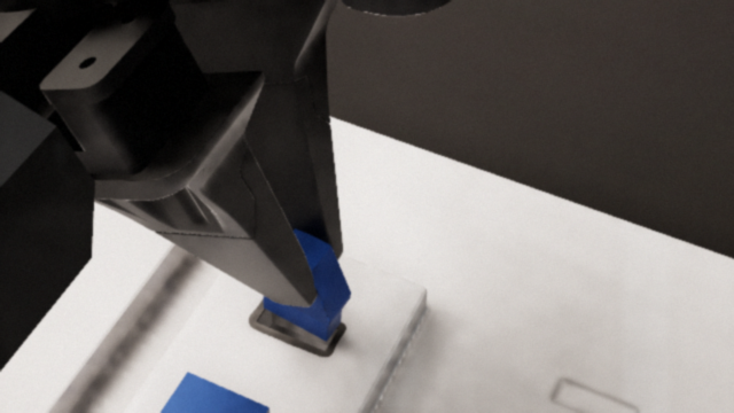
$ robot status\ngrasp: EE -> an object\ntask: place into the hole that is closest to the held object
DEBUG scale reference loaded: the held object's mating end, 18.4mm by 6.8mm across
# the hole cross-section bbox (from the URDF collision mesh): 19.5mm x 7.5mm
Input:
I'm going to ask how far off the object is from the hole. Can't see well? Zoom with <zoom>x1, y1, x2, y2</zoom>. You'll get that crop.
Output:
<zoom>230, 250, 380, 400</zoom>
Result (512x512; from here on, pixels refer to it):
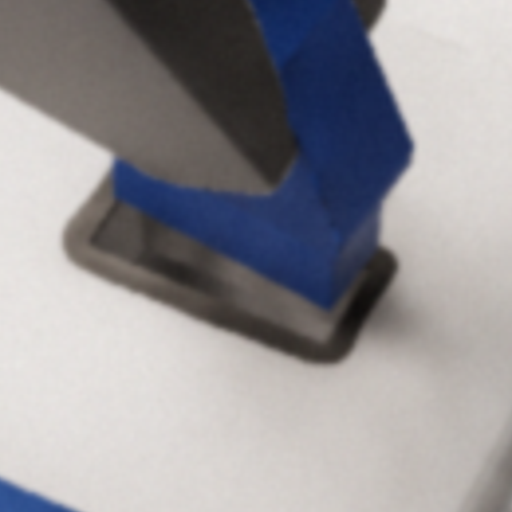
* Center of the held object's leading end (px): [246, 220]
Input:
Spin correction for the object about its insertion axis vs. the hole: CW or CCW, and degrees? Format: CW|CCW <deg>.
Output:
CCW 5
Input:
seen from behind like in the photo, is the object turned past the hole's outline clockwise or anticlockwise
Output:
clockwise
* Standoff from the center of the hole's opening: 2.4 mm
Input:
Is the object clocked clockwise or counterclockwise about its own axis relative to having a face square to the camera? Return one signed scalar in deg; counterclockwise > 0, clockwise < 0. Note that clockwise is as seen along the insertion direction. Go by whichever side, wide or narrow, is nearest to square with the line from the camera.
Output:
-32
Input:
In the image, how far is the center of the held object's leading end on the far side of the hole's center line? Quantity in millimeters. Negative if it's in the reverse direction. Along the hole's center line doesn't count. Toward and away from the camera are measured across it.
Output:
1.4
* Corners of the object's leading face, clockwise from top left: [164, 131], [380, 244], [330, 312], [112, 196]
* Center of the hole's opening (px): [228, 255]
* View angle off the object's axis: 34°
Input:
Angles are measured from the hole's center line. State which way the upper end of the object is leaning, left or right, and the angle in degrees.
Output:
Right, 2 degrees
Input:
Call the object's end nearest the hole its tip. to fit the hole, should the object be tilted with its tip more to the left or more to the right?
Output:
right
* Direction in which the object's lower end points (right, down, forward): [-0.05, 0.63, 0.77]
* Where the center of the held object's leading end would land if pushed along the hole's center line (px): [247, 238]
